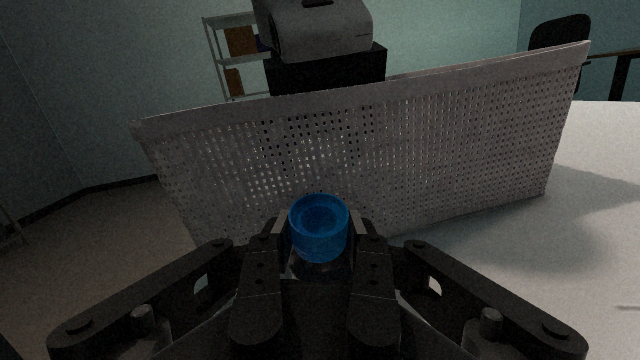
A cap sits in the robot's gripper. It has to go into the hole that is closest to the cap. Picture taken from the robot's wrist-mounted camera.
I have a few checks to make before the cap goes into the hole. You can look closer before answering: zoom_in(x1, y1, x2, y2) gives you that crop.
zoom_in(260, 170, 390, 300)
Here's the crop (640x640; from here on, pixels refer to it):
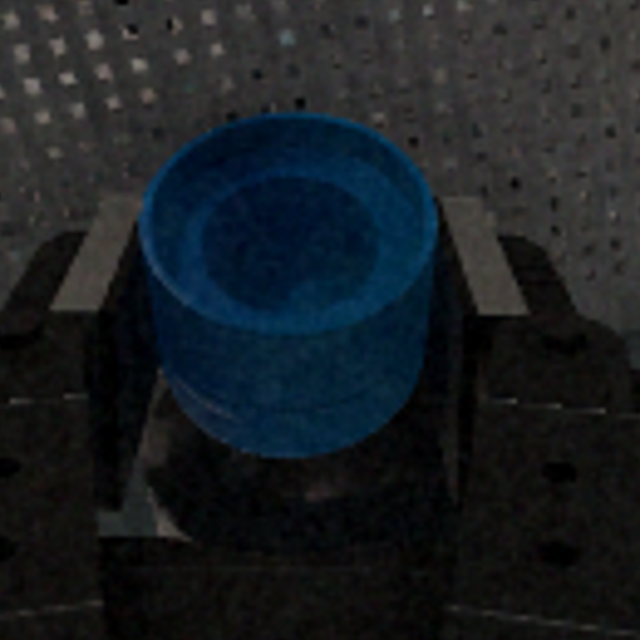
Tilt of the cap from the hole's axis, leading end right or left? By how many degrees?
Left, 6°
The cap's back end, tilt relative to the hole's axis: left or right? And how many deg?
Right, 6°
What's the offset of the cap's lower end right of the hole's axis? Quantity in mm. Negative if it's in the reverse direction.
-5.8
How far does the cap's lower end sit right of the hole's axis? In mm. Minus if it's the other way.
-5.8
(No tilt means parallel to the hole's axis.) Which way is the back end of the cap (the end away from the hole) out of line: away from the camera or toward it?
Toward it
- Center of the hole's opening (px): (351, 406)
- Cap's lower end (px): (294, 346)
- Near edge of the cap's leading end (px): (309, 464)
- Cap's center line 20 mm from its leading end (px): (290, 238)
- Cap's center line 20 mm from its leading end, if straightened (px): (266, 206)
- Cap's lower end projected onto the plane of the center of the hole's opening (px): (311, 432)
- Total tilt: 20°
